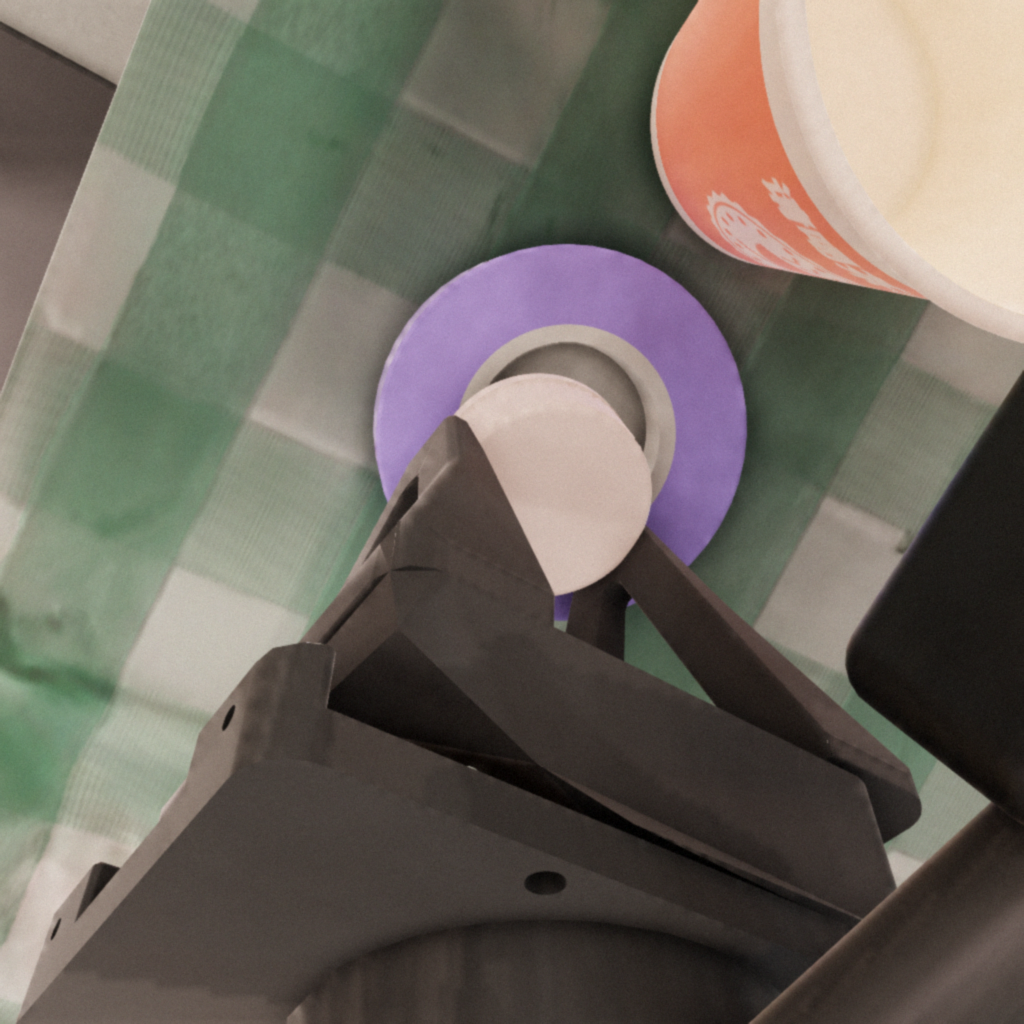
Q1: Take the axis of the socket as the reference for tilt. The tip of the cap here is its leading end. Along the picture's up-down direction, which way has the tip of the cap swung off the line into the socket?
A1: Upward
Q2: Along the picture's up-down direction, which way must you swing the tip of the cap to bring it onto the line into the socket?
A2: Downward
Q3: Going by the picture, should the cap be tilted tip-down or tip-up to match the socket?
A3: tip-down
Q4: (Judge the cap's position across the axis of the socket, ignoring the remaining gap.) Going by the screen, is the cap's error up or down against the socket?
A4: The error is down on the screen.
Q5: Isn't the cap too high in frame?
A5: No
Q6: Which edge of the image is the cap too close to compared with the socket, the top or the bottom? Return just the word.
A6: bottom
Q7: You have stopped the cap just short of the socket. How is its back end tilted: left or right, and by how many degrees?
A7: Right, 3°
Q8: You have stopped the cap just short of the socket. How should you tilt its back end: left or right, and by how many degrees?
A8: Left, 3°
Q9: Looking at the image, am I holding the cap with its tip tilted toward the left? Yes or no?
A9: Yes
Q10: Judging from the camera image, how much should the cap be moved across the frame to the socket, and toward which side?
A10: 9.8 mm toward the right
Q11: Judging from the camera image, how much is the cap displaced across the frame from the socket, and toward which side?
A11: 9.8 mm toward the left
